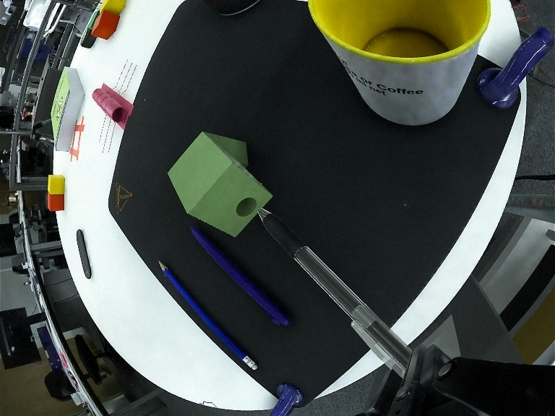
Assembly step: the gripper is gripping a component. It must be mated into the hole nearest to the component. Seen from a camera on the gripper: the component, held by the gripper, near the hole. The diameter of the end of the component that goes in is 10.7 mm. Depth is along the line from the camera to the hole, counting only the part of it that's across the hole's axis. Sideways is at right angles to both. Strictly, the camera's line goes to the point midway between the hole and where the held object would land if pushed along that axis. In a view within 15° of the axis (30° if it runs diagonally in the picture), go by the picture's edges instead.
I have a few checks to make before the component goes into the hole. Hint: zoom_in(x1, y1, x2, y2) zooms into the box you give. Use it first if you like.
zoom_in(220, 150, 320, 250)
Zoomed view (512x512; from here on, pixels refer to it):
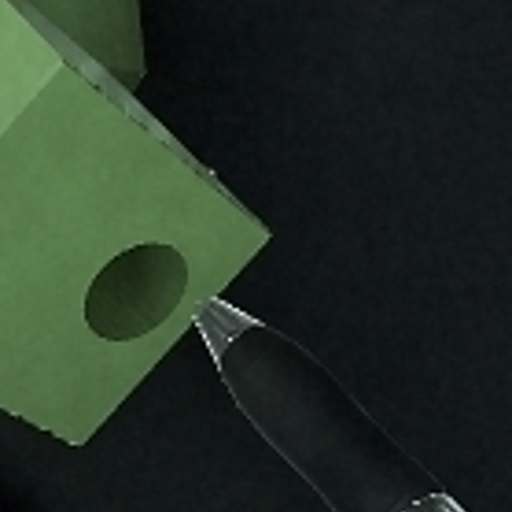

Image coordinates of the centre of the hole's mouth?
(136, 292)

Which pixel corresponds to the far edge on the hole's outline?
(162, 322)

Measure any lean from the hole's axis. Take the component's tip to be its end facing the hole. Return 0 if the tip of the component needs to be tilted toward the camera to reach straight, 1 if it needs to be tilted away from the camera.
1

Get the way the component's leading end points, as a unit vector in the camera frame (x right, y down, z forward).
[-0.60, -0.59, 0.55]

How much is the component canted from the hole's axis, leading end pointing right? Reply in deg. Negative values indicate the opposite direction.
-1

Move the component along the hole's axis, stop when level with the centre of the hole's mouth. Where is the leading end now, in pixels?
(151, 247)

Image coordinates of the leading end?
(204, 306)

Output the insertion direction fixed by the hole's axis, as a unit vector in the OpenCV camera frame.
[-0.55, -0.56, 0.62]

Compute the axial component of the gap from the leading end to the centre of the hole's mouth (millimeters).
13.7

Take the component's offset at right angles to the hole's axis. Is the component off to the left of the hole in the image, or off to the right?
It's off to the right.

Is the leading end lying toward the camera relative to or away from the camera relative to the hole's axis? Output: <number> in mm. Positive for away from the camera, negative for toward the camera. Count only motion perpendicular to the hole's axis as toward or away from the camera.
-4.6

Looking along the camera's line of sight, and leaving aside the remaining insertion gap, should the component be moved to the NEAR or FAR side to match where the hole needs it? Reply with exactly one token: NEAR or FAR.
FAR
